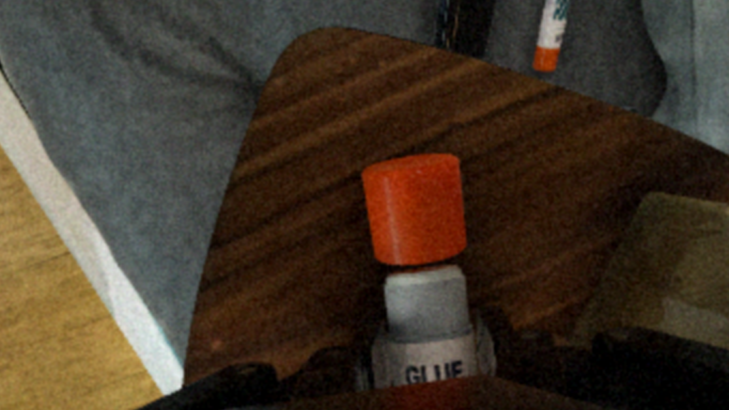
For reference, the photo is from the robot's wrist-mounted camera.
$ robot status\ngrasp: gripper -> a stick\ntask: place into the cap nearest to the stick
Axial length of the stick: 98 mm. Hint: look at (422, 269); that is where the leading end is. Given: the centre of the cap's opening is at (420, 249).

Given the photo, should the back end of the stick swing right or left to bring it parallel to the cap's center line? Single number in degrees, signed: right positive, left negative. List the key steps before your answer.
Leading end at (422, 269)
30 mm back along its center line: (433, 365)
If it were straight, that would be at (434, 356)
The difference has a component of 1.6 px left
At about 3.17 px/mm, that's 1.6 / 3.17 = 0.5 mm
Its back end leans asin(0.5 / 30) = 1° that way, so its leading end points right
So: 1
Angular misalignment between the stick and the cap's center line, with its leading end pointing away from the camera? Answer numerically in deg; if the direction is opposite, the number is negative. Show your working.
Leading end at (422, 269)
30 mm back along its center line: (433, 365)
If it were straight, that would be at (434, 356)
The difference has a component of 12.3 px toward the camera
At about 1.54 px/mm, that's 12.3 / 1.54 = 8.0 mm
Its back end leans asin(8.0 / 30) = 15° that way, so its leading end points away from the camera
So: 15
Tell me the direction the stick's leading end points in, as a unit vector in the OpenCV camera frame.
[-0.12, -0.98, -0.15]
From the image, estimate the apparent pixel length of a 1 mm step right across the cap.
3.4
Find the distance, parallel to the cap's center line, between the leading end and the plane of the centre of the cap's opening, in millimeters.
6.2 mm
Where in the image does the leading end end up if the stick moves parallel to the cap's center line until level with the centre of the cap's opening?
(420, 249)
